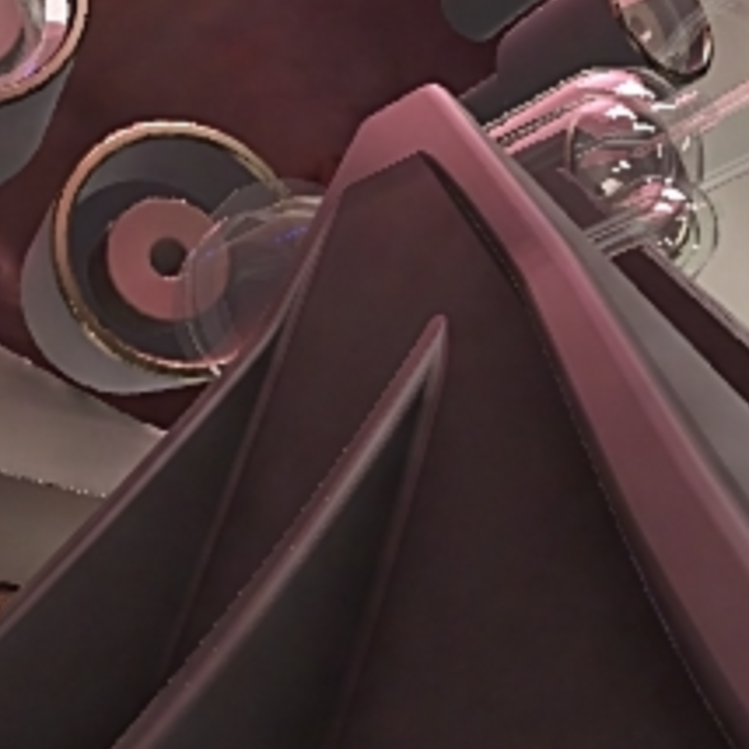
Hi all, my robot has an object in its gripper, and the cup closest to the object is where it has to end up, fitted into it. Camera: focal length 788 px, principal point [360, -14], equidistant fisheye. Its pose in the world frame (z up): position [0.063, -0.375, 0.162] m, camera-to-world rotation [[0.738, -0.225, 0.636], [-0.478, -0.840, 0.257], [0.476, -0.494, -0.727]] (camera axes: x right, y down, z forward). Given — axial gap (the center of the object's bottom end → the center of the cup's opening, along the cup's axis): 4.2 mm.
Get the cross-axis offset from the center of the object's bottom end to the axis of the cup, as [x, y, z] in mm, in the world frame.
[-2.6, 13.0, 0.0]
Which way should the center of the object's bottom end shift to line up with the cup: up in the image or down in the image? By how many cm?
Up, 1.31 cm
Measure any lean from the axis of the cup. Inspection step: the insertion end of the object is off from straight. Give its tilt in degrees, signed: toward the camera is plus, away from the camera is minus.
9°
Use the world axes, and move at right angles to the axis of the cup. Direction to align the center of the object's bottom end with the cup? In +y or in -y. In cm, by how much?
+y, 1.30 cm
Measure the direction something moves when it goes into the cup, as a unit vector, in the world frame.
[0.00, 0.00, -1.00]
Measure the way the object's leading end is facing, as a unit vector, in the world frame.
[-0.16, 0.02, -0.99]
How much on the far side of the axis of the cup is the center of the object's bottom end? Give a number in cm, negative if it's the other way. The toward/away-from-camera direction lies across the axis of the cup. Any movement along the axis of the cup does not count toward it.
+0.22
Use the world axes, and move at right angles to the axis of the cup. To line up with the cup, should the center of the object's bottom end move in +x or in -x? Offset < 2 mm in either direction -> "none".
-x
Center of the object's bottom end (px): [255, 315]
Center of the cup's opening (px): [186, 246]
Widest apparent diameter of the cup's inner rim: 237 px
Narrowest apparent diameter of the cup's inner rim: 215 px
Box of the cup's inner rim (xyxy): [70, 135, 295, 362]
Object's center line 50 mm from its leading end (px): [526, 199]
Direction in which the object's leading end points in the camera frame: [-0.59, 0.51, 0.62]
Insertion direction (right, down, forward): [-0.48, 0.49, 0.73]
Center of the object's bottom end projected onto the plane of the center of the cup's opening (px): [244, 319]
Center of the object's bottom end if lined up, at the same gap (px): [195, 240]
